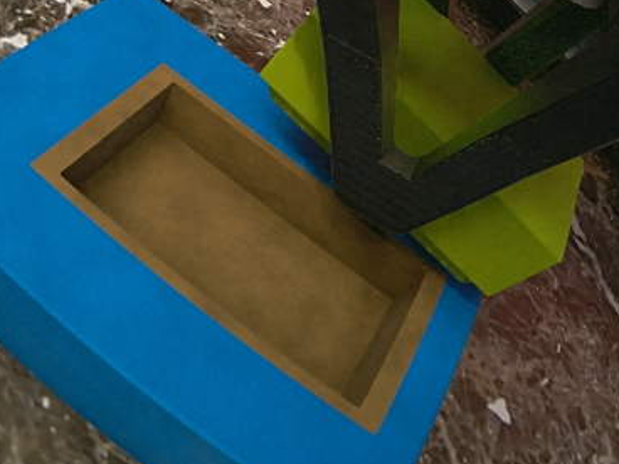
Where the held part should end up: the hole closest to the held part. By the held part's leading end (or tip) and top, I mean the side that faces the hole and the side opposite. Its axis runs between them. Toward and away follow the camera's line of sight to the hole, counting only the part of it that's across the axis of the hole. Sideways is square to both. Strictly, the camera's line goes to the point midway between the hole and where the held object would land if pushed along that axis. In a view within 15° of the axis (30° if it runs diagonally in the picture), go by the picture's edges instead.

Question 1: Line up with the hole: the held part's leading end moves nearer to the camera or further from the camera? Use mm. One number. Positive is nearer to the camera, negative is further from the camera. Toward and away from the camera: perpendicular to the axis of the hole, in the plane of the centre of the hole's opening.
30
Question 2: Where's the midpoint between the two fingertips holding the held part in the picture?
[406, 146]
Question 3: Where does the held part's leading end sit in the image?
[393, 157]
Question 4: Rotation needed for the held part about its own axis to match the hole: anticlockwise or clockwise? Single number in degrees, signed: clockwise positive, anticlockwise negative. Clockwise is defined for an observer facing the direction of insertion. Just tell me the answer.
-1
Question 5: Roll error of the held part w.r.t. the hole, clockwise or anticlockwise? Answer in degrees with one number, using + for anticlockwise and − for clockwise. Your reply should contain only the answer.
-1
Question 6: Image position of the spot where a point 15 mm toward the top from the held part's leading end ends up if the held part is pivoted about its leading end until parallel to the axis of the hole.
[431, 111]
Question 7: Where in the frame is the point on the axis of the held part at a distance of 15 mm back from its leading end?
[439, 120]
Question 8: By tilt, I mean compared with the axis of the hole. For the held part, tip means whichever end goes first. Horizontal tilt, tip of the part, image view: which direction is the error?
Left
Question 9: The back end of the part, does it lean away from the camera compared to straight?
No
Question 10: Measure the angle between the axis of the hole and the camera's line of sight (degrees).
38
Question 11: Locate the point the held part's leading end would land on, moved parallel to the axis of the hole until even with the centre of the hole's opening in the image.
[369, 184]
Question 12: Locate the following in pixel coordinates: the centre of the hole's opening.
[257, 231]
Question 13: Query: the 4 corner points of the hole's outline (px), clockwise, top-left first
[58, 174], [173, 81], [427, 271], [359, 409]
